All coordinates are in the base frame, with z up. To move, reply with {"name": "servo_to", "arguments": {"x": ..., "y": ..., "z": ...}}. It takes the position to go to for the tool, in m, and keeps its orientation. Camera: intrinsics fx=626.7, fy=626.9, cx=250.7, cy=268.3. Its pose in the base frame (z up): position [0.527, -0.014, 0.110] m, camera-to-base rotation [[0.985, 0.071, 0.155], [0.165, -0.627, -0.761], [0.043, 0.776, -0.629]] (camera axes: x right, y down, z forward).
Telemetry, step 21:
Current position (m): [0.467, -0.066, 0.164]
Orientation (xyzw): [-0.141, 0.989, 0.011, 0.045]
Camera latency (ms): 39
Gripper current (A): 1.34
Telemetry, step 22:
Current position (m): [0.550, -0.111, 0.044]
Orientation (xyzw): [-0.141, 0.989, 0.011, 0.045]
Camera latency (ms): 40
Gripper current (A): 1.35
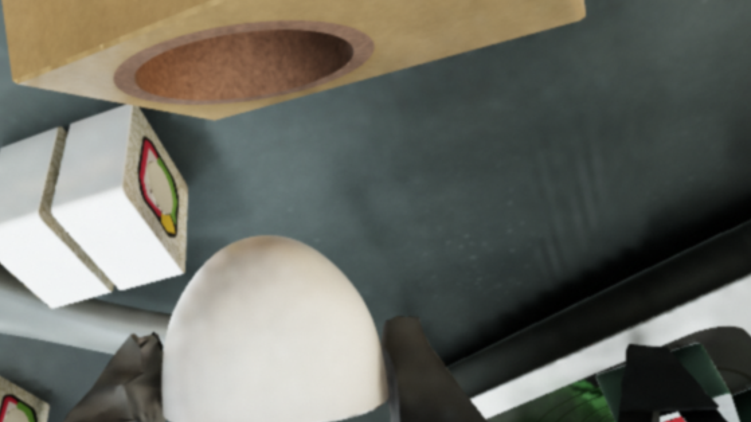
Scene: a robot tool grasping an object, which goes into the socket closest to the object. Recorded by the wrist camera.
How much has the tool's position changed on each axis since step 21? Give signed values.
[0.083, -0.045, -0.120]

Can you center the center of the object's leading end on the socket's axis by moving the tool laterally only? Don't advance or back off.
{"name": "servo_to", "arguments": {"x": 0.551, "y": -0.111, "z": 0.044}}
